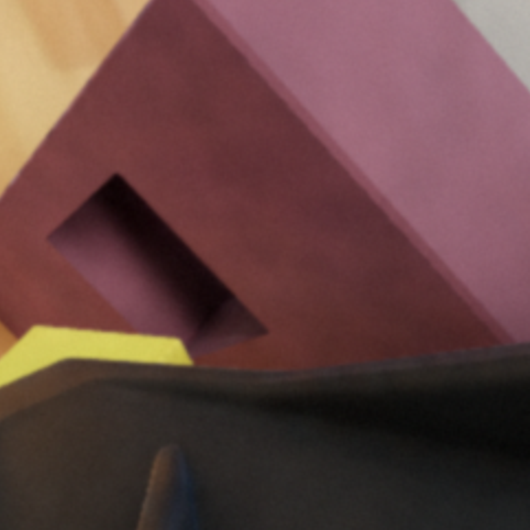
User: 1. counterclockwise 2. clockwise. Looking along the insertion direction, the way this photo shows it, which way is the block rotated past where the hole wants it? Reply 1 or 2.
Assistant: 2

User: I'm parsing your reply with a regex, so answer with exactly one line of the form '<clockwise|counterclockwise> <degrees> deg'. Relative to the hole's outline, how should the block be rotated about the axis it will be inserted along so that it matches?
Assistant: counterclockwise 24 deg

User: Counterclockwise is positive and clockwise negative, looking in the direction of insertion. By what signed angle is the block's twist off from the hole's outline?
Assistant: -24°

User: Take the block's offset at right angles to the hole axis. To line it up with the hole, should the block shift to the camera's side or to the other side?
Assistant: the other side

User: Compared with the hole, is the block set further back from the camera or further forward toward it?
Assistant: Further forward

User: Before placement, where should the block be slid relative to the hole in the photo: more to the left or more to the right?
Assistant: It should be slid more to the left.

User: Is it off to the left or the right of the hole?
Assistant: right

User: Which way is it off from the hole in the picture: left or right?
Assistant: Right

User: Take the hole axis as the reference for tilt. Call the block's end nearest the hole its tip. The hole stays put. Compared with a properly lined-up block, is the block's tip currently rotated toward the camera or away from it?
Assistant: The tip is rotated 6° away from the camera.
